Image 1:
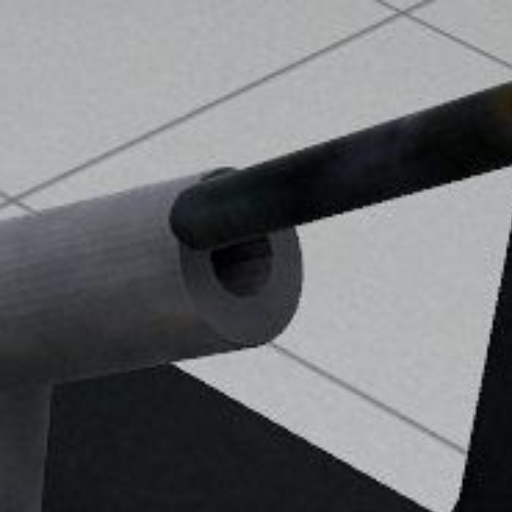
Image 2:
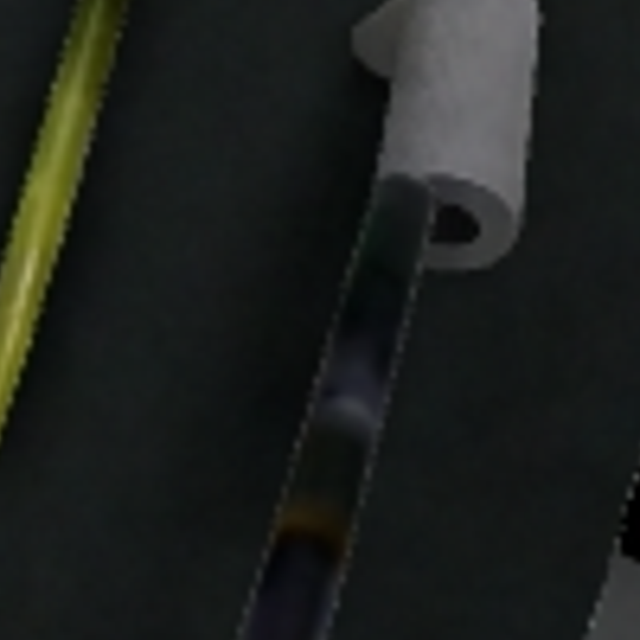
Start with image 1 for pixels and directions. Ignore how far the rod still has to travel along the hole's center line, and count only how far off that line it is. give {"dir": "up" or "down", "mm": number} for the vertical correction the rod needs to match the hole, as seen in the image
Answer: {"dir": "down", "mm": 4}

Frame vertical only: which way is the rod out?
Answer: Toward the top

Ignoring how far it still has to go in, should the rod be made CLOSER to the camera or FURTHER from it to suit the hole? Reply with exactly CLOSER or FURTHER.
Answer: FURTHER

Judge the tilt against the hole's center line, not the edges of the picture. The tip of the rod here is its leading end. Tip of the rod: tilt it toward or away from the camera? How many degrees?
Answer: Toward, 6°

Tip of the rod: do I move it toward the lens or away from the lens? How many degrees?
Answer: Toward the lens, 6°

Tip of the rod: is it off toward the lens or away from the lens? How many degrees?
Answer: Away from the lens, 6°

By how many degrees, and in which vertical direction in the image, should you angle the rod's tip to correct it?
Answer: 3° up

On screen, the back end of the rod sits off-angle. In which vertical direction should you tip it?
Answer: Down

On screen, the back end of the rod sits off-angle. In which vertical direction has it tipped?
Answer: Up
